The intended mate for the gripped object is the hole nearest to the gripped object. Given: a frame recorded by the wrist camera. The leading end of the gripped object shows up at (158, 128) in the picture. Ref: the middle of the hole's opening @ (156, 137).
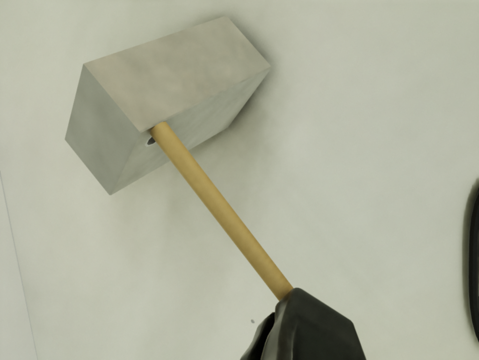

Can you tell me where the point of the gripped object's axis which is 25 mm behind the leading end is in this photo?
(204, 188)
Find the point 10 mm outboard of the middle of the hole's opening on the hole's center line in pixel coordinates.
(174, 159)
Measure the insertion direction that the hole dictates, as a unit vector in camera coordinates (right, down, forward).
[-0.64, -0.76, 0.10]
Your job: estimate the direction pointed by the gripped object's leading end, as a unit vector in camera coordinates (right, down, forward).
[-0.61, -0.77, 0.20]
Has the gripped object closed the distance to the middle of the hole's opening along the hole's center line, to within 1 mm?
yes
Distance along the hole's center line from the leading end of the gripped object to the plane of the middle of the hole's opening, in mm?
1 mm
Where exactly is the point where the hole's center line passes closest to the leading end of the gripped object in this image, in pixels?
(157, 138)
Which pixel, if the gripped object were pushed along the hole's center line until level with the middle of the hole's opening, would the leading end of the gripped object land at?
(157, 127)
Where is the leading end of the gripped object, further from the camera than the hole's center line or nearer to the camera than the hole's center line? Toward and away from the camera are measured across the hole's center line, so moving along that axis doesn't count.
nearer
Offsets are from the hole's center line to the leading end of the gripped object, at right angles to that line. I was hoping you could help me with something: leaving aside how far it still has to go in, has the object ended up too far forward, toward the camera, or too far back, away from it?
forward
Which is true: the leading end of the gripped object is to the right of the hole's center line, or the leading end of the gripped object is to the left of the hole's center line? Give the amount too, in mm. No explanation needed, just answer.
2 mm right
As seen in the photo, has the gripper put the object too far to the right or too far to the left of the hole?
It has put it too far to the right.
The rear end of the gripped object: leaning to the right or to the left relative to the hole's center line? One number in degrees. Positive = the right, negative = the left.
-2.1
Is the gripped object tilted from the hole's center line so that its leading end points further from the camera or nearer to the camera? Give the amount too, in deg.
5.4° further
